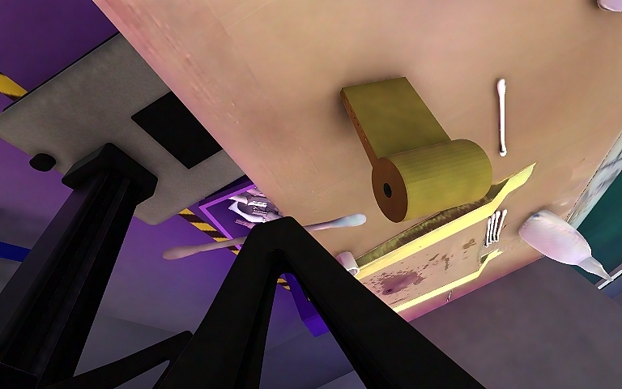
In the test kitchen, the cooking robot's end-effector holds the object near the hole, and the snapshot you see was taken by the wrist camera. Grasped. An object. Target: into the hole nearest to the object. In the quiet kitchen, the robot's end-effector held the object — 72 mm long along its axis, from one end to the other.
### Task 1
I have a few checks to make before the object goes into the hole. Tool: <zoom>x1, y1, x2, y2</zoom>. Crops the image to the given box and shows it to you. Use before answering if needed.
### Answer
<zoom>280, 120, 460, 300</zoom>
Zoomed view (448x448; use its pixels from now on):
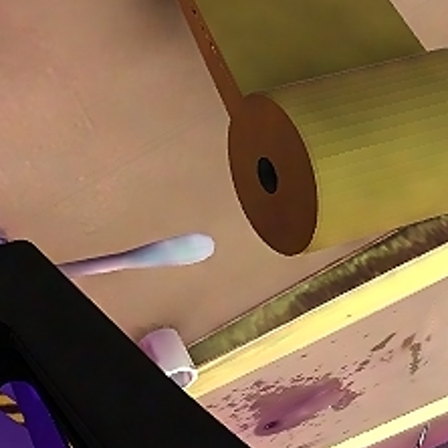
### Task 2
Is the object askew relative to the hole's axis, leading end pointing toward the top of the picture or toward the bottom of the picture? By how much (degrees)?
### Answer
5° down
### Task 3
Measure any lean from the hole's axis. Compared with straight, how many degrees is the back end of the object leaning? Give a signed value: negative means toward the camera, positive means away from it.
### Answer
+9°
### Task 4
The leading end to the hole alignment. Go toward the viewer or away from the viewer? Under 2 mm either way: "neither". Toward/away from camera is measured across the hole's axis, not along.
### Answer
Away
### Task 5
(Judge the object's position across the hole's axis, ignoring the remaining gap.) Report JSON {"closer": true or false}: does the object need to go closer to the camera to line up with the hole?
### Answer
{"closer": false}
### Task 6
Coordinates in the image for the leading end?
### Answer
(215, 243)
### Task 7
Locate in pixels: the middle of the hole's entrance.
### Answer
(267, 175)
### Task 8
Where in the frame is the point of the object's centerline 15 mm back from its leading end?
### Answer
(109, 262)
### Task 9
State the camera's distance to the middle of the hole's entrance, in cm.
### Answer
9.9 cm
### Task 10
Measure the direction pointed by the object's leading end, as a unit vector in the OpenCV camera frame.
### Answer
[0.98, -0.18, -0.01]
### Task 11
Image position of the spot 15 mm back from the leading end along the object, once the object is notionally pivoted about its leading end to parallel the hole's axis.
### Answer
(113, 271)
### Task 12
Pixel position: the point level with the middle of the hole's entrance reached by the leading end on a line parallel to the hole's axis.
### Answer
(310, 217)
